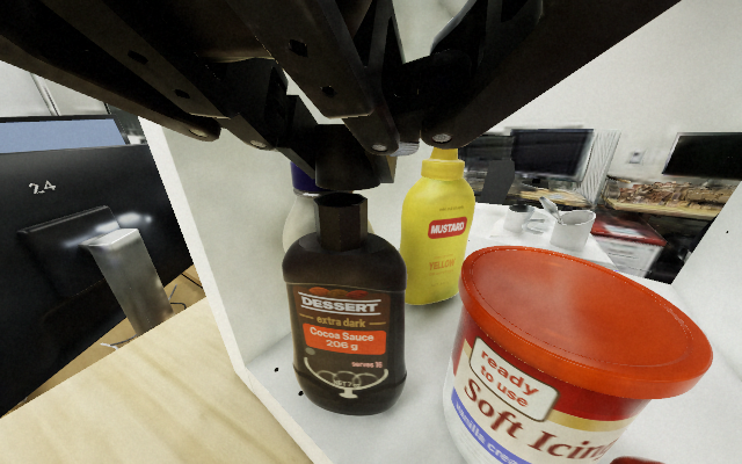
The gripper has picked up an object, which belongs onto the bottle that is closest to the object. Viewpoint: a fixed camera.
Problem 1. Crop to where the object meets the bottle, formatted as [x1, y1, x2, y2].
[290, 130, 410, 250]
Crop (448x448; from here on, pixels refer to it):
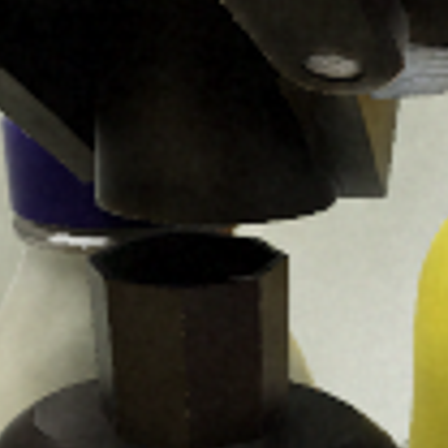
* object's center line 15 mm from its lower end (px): (215,78)
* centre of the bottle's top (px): (187,256)
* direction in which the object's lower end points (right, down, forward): [-0.02, 0.91, 0.40]
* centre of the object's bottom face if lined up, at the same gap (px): (185,206)
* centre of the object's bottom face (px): (218,197)
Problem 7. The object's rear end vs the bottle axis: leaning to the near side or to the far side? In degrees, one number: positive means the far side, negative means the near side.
1
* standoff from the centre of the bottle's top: 6.6 mm
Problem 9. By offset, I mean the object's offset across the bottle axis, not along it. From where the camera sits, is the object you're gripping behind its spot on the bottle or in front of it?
Behind
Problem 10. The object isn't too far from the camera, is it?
Yes, it is.
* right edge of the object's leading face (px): (337,196)
